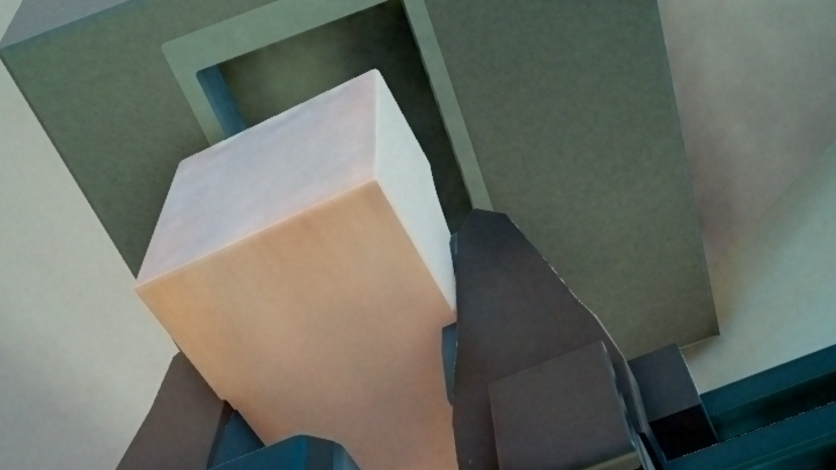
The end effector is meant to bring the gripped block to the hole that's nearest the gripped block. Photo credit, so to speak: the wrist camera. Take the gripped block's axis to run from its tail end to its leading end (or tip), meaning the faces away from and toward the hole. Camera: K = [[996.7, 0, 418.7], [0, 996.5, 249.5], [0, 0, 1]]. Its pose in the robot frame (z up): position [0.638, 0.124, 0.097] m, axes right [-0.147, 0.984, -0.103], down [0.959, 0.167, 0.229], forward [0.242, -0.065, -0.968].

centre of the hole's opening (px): (372, 212)
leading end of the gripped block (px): (383, 287)
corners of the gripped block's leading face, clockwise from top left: (178, 160), (377, 65), (557, 395), (388, 460)
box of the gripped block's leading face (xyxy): [178, 65, 557, 460]
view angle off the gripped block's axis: 35°
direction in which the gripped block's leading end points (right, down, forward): [-0.04, -0.54, 0.84]
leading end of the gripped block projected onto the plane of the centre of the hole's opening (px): (370, 228)
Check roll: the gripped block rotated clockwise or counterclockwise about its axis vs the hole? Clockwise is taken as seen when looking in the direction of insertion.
counterclockwise
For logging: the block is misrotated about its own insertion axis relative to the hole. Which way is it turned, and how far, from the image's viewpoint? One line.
counterclockwise 8 degrees
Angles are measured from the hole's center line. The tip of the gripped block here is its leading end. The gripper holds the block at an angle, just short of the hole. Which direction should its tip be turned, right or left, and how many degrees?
Left, 6 degrees
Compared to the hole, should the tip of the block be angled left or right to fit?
Left.
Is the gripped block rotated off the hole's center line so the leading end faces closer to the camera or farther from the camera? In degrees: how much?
farther, 2°
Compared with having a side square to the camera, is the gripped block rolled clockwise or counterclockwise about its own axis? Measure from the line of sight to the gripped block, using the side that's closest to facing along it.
counterclockwise
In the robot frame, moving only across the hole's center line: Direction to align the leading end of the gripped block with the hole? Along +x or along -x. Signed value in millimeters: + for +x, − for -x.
-3
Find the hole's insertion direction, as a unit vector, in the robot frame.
[-0.29, -0.29, -0.91]
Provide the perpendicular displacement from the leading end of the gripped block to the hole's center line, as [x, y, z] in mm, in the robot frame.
[-2.6, 0.0, 0.9]
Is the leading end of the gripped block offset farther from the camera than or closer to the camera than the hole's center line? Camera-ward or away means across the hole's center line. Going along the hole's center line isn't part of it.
farther
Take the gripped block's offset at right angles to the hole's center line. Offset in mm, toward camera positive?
-3 mm
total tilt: 7°
